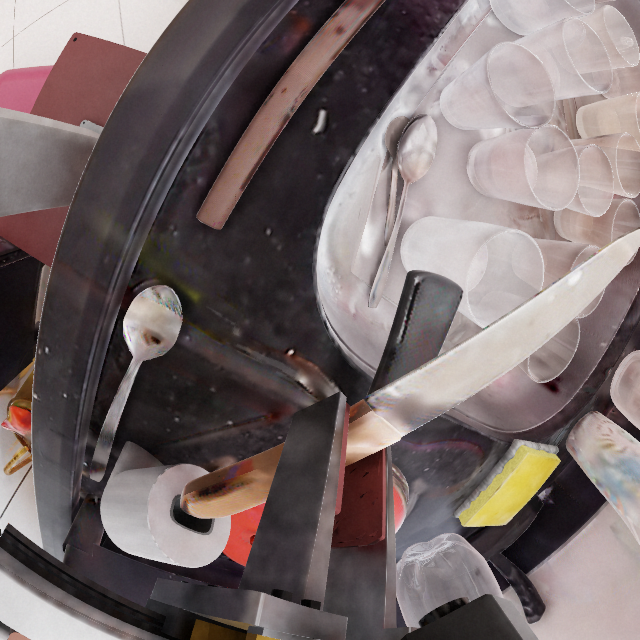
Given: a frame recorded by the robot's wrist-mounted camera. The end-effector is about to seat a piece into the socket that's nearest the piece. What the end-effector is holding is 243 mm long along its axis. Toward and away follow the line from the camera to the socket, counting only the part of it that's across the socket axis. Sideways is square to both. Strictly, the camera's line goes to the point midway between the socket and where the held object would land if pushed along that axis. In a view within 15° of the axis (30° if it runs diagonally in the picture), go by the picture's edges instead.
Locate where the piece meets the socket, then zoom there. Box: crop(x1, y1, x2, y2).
crop(100, 420, 280, 600)
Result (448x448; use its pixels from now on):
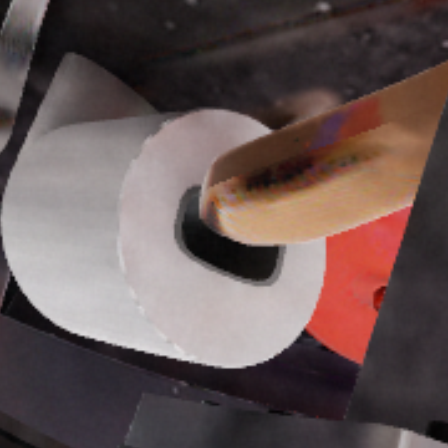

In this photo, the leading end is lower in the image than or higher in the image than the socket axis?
higher
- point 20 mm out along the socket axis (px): [293, 238]

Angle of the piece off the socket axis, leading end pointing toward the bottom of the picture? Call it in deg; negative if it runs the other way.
+12

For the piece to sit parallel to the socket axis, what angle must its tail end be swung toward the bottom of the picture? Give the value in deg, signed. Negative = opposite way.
+12
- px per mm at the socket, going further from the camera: 3.4
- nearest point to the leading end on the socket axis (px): [259, 238]
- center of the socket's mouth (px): [232, 237]
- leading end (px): [229, 212]
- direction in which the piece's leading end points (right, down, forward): [-0.79, 0.55, 0.27]
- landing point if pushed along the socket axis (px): [203, 212]

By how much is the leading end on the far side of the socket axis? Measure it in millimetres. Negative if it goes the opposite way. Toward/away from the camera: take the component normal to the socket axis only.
-7.9

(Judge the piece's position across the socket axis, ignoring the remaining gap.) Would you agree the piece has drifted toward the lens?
Yes
